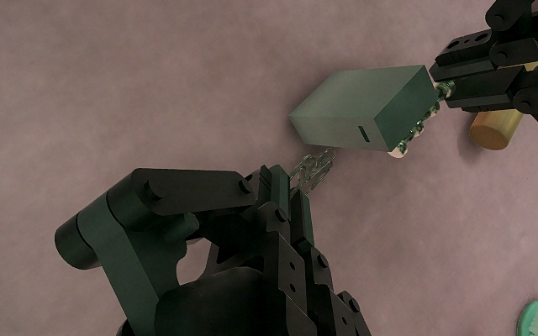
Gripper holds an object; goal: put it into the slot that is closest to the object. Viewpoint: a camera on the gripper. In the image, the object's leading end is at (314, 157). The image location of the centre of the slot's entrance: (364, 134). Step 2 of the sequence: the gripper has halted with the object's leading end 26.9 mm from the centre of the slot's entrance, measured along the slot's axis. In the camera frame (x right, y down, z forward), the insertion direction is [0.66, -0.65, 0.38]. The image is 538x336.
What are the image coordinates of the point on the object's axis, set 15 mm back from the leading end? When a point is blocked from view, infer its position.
(293, 183)
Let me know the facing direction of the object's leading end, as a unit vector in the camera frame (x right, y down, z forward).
[0.60, -0.71, 0.37]
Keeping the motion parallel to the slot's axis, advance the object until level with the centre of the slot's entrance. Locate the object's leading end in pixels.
(352, 118)
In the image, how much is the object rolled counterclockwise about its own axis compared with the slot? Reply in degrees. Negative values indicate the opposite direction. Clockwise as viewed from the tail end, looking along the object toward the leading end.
3.6
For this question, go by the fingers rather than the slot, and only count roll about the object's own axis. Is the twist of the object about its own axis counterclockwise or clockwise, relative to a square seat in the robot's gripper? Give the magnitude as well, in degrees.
Clockwise, 4.1°
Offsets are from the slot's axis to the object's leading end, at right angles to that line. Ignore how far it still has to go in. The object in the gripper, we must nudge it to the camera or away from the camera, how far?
Away from the camera, 3 mm.
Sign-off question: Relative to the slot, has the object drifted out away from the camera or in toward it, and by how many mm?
In toward the camera, 3 mm
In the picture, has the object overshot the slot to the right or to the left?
It has overshot to the left.
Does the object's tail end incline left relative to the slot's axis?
No
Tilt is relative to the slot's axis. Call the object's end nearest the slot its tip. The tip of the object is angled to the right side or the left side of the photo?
It is angled to the left side.
